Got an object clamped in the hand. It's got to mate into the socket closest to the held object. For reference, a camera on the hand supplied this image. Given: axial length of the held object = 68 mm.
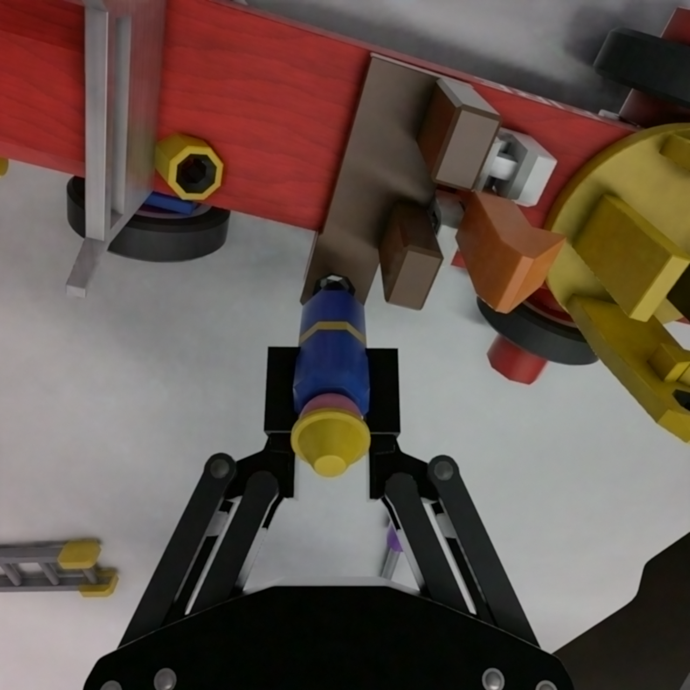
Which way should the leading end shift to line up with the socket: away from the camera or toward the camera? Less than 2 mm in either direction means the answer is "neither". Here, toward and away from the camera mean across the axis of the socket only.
Away
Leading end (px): [334, 286]
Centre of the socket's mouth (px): [334, 292]
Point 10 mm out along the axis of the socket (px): [333, 310]
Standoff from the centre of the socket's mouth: 2 mm
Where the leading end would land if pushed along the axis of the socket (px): [334, 282]
